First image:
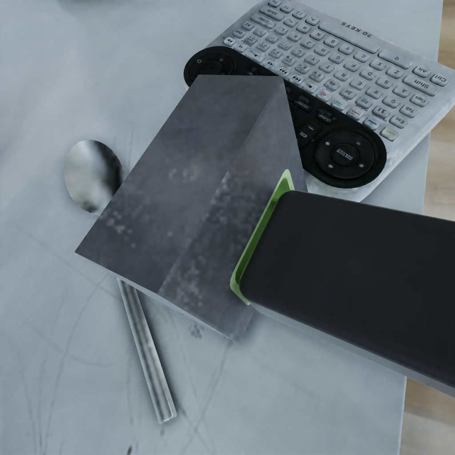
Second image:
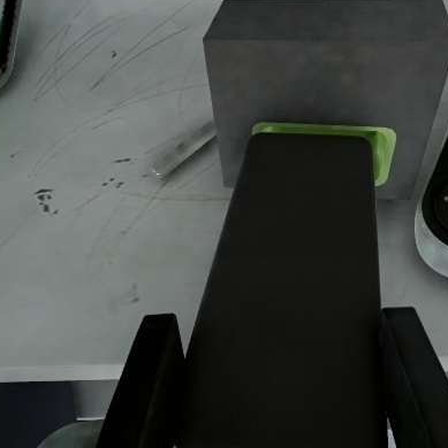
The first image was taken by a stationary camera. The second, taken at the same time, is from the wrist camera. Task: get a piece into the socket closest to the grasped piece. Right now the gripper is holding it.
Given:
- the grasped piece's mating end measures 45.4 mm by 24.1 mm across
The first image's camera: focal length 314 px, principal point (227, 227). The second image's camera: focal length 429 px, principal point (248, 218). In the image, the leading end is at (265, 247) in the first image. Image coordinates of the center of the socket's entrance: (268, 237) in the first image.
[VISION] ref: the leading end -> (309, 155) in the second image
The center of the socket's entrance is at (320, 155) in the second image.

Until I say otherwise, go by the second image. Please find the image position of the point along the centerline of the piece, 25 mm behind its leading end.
(303, 200)

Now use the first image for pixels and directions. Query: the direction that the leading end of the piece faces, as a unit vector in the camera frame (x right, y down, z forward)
[-0.82, -0.25, 0.51]

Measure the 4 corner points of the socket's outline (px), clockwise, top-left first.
(285, 173), (295, 207), (252, 299), (232, 278)

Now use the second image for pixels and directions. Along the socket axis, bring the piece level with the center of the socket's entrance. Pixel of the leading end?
(309, 154)

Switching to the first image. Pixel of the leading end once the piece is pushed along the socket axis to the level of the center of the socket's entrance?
(263, 246)

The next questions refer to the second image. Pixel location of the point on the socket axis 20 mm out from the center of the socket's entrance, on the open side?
(317, 191)

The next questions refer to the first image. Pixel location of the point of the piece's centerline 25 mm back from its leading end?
(329, 267)

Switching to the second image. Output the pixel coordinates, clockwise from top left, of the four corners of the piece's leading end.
(254, 129), (367, 133), (360, 180), (257, 174)

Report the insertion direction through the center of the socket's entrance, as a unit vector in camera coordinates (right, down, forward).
[0.17, -0.73, 0.66]

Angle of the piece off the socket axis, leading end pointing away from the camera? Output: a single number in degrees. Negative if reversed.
1

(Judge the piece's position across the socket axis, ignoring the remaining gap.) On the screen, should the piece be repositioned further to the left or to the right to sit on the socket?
It should be repositioned further to the right.

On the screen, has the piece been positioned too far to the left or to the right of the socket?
It has been positioned too far to the left.

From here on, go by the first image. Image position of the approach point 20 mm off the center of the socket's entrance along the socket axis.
(317, 252)

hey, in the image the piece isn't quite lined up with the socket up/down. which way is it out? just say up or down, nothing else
down

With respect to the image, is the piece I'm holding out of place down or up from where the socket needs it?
down
